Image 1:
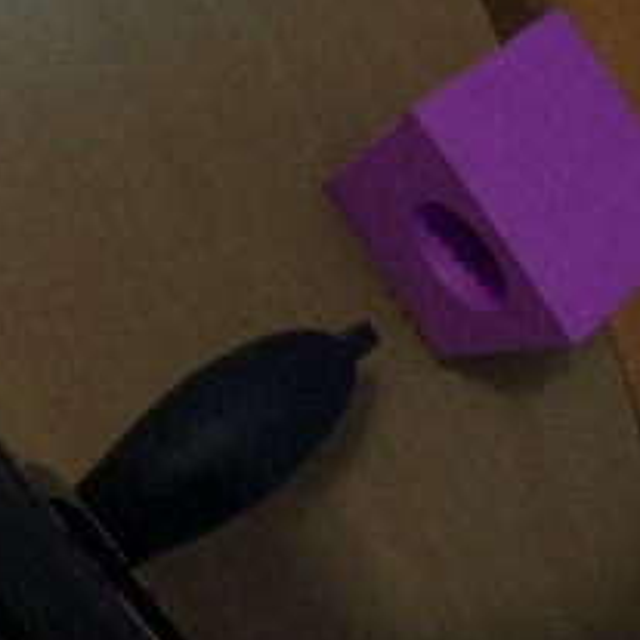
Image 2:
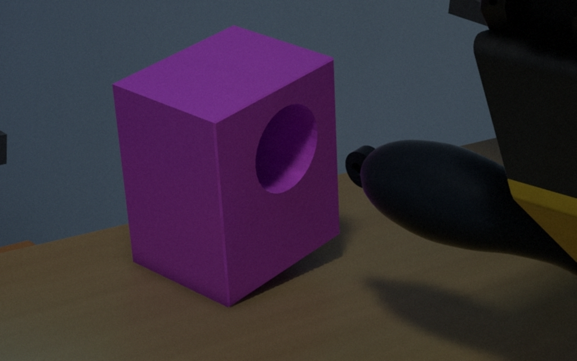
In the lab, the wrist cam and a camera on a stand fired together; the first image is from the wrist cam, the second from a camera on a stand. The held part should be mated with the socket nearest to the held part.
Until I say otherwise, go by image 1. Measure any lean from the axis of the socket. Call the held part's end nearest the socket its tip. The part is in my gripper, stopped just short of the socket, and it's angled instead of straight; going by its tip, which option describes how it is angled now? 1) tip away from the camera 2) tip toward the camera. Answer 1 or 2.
1
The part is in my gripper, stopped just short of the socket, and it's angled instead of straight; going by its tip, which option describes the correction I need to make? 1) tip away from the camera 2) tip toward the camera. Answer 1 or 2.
2
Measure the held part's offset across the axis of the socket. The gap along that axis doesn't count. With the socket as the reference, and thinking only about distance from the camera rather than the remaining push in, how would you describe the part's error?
Closer to the camera than the target
